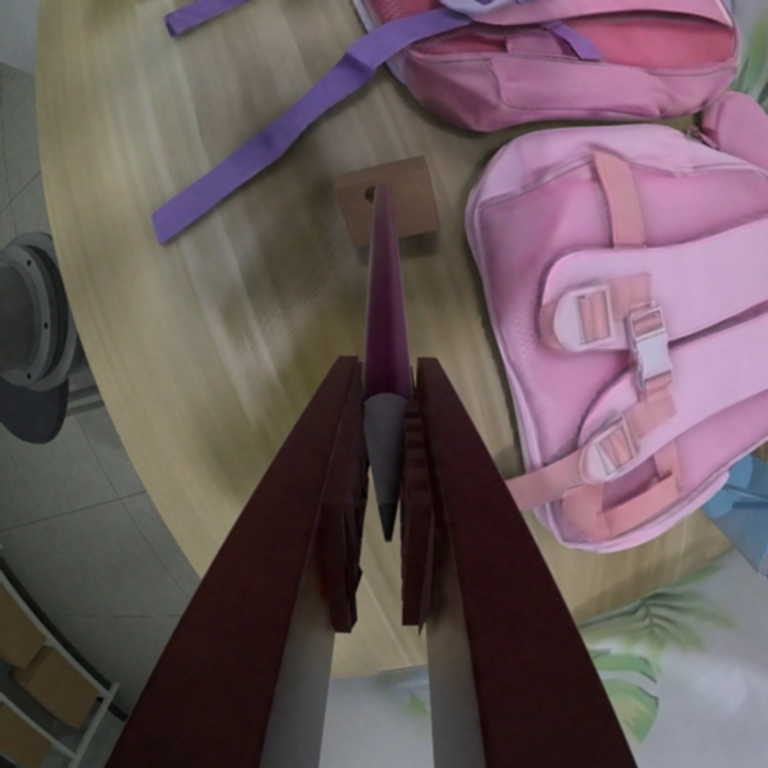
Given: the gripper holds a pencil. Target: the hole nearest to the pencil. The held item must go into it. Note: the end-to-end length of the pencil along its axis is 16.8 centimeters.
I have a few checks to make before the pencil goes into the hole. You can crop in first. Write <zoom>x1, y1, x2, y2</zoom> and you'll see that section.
<zoom>330, 110, 430, 210</zoom>
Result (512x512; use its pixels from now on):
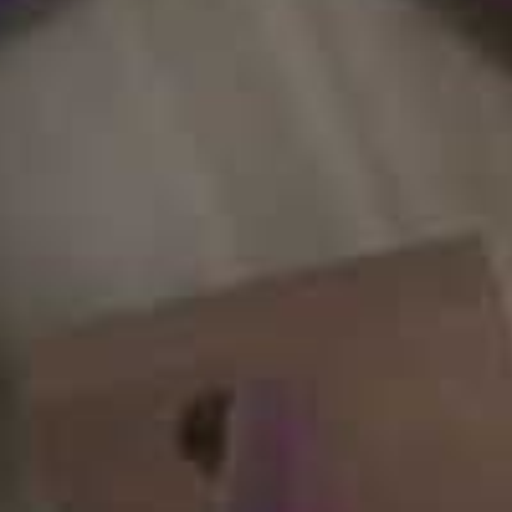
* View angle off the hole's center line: 21.7°
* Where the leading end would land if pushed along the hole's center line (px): (270, 363)
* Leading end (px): (272, 412)
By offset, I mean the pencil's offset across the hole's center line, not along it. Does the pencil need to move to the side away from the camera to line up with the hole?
Yes
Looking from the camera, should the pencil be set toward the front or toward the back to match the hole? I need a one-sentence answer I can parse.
It should be set toward the back.
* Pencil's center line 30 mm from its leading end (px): (273, 490)
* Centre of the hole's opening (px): (226, 433)
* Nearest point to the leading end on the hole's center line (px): (226, 485)
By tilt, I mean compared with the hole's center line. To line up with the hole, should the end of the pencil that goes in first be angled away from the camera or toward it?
toward
